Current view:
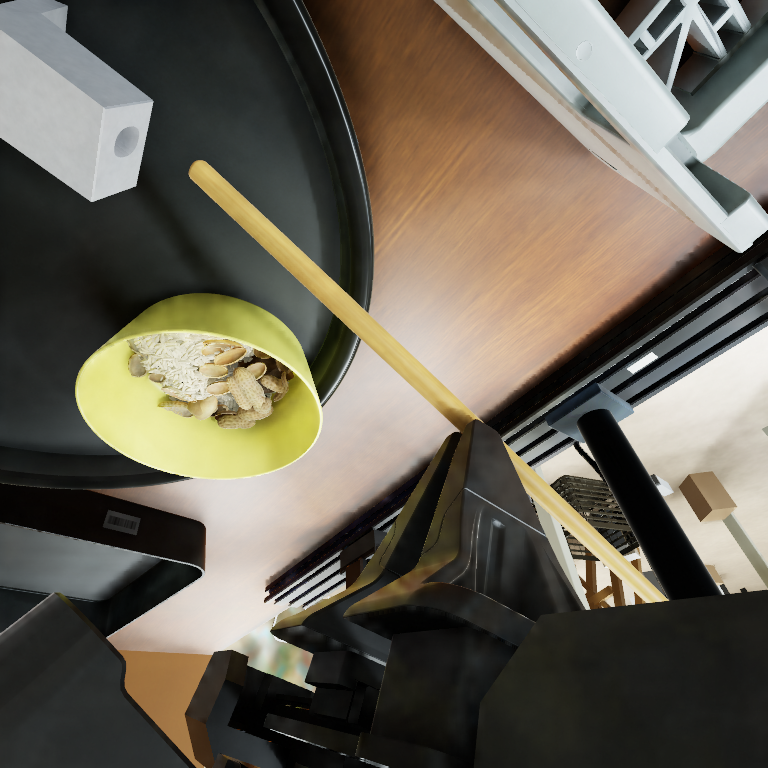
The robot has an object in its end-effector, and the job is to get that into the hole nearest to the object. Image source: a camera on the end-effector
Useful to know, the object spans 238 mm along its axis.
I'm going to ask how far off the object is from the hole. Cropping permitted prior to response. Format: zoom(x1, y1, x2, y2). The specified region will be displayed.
zoom(60, 0, 300, 240)
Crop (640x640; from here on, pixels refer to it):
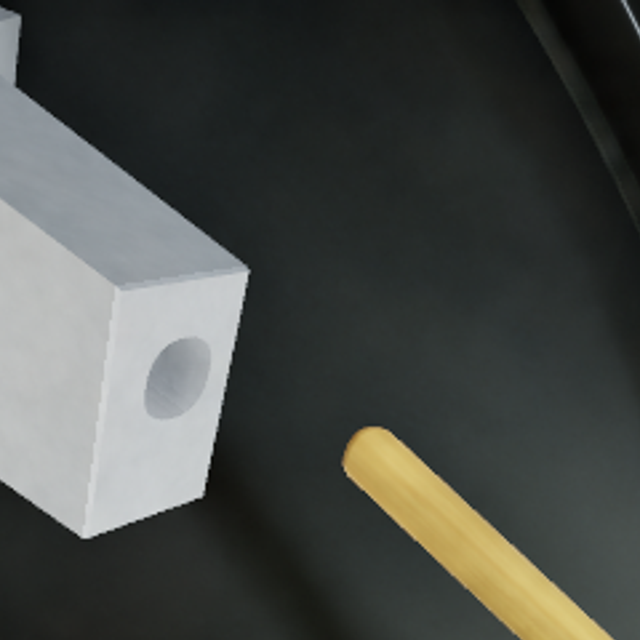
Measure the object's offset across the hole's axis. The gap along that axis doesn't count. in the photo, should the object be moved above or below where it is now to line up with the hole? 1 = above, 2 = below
2
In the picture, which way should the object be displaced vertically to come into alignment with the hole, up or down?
Down
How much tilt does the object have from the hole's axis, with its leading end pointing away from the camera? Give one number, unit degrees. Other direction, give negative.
7.7
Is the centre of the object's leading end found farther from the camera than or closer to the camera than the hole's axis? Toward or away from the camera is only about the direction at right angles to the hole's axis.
Closer
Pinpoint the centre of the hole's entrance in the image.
(178, 379)
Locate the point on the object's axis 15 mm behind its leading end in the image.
(455, 535)
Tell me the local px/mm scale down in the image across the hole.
8.5
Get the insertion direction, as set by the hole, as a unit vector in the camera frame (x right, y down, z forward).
[-0.80, -0.58, -0.18]
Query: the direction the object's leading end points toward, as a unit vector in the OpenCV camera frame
[-0.73, -0.68, -0.06]
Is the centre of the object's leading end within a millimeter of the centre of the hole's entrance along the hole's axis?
No
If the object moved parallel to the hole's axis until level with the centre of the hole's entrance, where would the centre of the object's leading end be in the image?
(196, 321)
